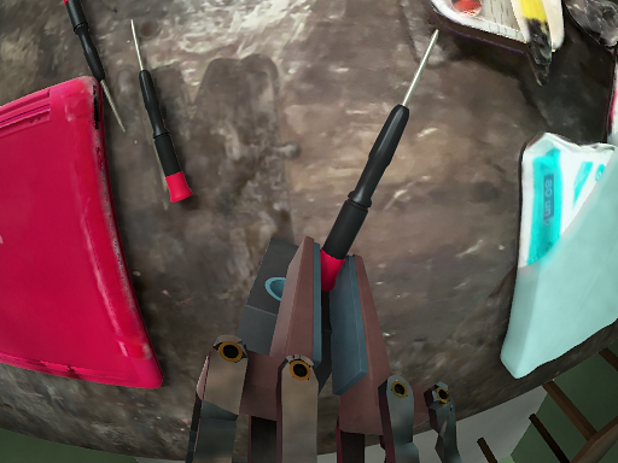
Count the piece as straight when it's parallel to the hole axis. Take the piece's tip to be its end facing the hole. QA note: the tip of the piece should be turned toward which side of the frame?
Right
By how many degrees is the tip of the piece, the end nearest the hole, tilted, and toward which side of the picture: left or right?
4° to the left
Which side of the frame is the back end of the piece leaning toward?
Right
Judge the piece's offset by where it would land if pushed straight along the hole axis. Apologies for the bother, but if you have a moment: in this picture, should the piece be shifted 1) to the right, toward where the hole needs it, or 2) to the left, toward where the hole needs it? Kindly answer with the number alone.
2
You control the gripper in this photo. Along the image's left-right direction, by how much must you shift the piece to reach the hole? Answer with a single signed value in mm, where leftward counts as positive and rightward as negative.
+10.7 mm
